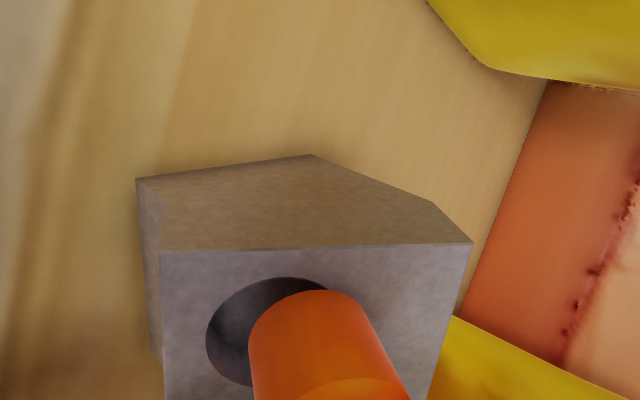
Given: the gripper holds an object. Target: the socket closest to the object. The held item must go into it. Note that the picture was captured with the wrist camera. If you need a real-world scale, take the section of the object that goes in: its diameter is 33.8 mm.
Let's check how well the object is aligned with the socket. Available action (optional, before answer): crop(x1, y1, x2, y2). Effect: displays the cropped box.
crop(50, 10, 440, 400)
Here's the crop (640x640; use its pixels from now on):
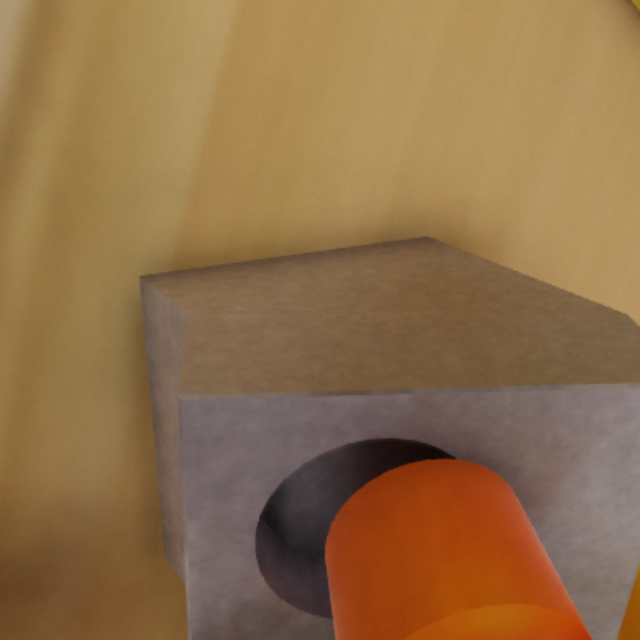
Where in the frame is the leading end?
[426, 540]
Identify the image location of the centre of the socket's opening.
[373, 534]
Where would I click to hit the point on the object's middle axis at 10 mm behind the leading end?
[440, 586]
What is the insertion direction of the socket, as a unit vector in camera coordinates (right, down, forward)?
[-0.23, -0.44, 0.87]
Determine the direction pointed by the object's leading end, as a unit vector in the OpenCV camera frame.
[-0.23, -0.44, 0.87]
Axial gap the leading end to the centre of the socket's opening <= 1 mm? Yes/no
Yes
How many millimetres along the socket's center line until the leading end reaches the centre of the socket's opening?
0.3 mm
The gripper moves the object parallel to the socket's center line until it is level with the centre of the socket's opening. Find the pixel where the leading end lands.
[425, 538]
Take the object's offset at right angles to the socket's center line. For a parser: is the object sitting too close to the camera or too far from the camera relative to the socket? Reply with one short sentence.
It is too far from the camera.
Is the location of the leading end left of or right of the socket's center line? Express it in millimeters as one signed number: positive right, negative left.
8.1
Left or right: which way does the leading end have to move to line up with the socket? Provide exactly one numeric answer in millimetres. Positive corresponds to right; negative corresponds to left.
-8.1
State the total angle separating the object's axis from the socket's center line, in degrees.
0
